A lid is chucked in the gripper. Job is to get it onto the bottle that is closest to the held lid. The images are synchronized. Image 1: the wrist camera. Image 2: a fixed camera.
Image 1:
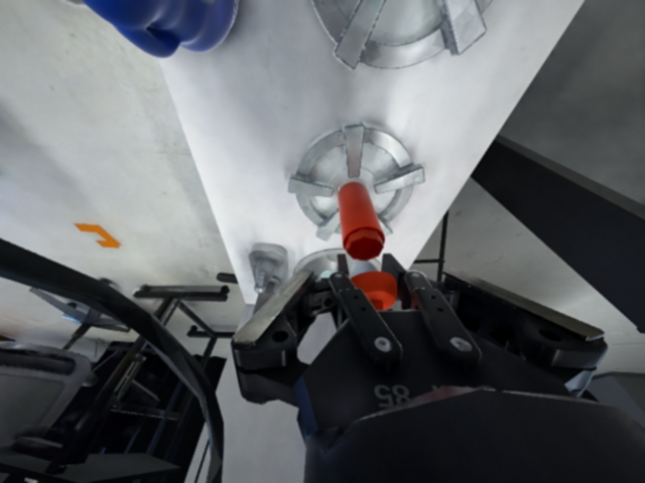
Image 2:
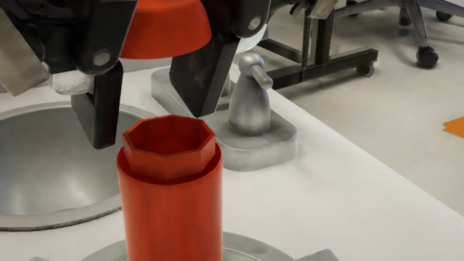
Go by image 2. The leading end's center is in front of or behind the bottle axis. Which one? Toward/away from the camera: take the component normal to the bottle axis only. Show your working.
Image 2: leading end at (152, 38), bottle at (168, 134)
Image 1: leading end at (370, 286), bottle at (364, 249)
Let g be the gap along the axis, d the offset away from image 2's camera, and s the offset to the right in image 2
s ≈ -3.4 mm
In image 2 it looks 29.0 mm out along the axis: 0.89 g + 0.46 d + 0.01 s = 29.0
In image 1 it looks -0.1 mm across the axis (right is positive): -0.64 d - 0.77 s = -0.1
Solving: g = 30.4 mm, d = 4.2 mm
Answer: Behind
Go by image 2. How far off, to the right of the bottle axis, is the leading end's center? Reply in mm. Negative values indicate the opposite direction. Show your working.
Leading end at (152, 38), bottle at (168, 134)
Gap along the axis ≈ 30.5 mm
Pushed straight on, it lands at (157, 128)
Its miss has a component of 10.5 px to the left
Scale that way ≈ 3.12 px/mm
Offset = 10.5 / 3.12 = 3.4 mm
Answer: -3.4
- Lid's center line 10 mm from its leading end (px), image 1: (372, 298)
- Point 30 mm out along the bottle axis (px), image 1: (369, 281)
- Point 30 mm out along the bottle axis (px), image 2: (164, 44)
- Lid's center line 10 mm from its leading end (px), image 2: (150, 5)
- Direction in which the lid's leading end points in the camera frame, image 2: [0.01, 0.88, 0.48]
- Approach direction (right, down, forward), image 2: [-0.01, 0.89, 0.46]
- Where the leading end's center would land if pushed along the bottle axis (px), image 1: (365, 253)
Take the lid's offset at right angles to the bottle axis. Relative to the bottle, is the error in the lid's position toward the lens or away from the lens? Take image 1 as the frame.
Away from the lens
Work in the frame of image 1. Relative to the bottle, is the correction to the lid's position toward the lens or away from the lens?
Toward the lens
